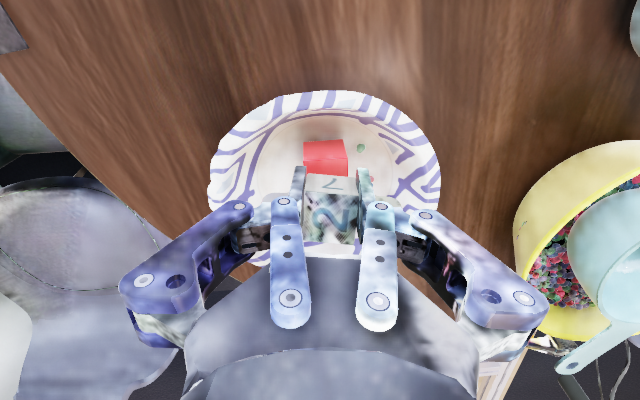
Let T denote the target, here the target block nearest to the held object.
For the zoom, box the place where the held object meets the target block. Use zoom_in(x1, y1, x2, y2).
zoom_in(250, 100, 420, 270)
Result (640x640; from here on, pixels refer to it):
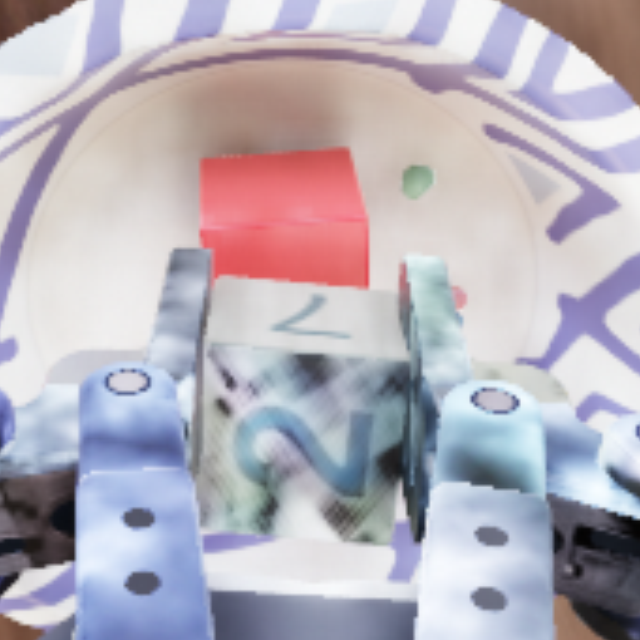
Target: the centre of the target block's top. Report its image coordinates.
x=292, y=372
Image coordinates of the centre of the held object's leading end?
x=300, y=368
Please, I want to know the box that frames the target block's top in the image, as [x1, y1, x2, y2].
[197, 214, 373, 507]
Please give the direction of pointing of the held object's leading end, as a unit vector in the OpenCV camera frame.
[0.03, -0.39, 0.92]
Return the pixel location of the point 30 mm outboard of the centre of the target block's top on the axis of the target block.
x=305, y=478
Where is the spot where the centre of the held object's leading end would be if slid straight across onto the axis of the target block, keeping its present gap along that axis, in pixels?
x=297, y=411
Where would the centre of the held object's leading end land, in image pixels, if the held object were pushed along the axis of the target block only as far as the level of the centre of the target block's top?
x=295, y=329
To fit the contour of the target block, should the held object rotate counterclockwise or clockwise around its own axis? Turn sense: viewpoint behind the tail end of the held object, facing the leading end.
counterclockwise
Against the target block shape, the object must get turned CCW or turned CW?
CCW
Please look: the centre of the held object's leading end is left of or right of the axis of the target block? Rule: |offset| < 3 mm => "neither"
neither
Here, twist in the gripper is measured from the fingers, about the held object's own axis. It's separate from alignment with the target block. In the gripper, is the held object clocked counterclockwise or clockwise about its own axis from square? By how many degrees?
3° clockwise
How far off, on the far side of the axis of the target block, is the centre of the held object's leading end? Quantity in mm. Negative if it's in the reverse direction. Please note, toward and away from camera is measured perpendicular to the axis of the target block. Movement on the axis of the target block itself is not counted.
-9
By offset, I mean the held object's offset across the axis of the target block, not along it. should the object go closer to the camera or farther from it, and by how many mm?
farther from the camera, 9 mm
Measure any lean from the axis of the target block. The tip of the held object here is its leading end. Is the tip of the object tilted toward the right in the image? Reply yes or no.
yes
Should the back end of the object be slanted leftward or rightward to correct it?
It should be slanted rightward.
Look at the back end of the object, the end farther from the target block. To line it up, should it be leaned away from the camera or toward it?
Away
